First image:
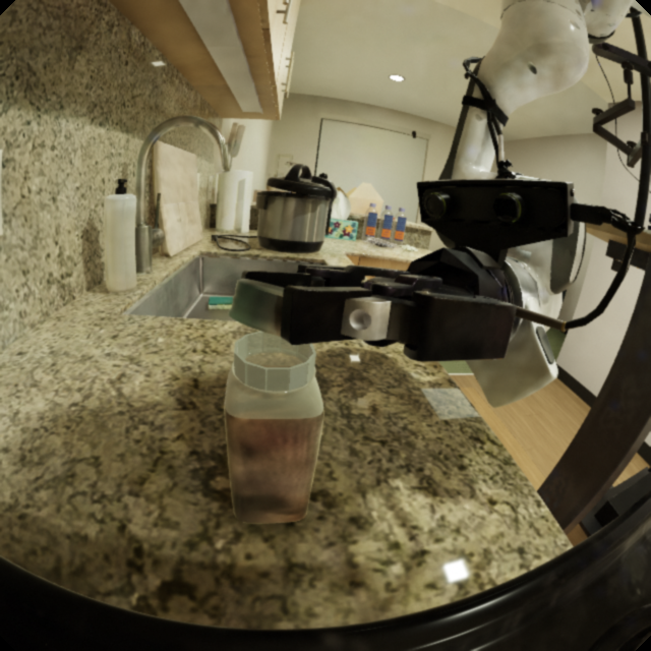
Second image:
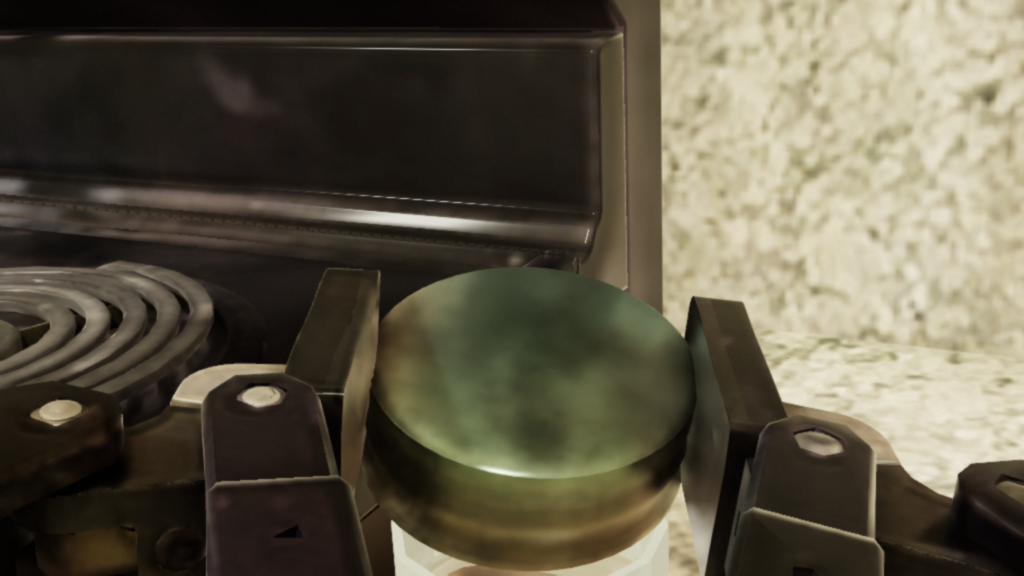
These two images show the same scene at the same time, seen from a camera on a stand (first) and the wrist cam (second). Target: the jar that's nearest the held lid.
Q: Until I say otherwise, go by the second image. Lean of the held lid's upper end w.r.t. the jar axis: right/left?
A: Right
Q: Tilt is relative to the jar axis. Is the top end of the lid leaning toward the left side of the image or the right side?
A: Right side
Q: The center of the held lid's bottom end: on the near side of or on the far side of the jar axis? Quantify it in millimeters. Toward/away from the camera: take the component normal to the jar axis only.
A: 0.0 mm
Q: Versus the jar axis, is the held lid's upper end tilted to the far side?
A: No
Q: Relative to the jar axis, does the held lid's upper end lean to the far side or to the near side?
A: Near side
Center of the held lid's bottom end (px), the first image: (276, 325)
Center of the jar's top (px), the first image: (274, 348)
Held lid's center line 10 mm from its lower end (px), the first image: (282, 304)
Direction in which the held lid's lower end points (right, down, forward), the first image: [-0.28, 0.95, 0.13]
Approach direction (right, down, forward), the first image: [-0.12, 0.91, 0.39]
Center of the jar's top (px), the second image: (527, 522)
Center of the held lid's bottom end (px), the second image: (522, 447)
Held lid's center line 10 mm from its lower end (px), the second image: (528, 391)
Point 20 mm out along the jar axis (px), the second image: (521, 391)
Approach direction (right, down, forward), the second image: [0.05, 0.95, 0.31]
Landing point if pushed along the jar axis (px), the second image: (525, 522)
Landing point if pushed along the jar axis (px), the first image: (275, 348)
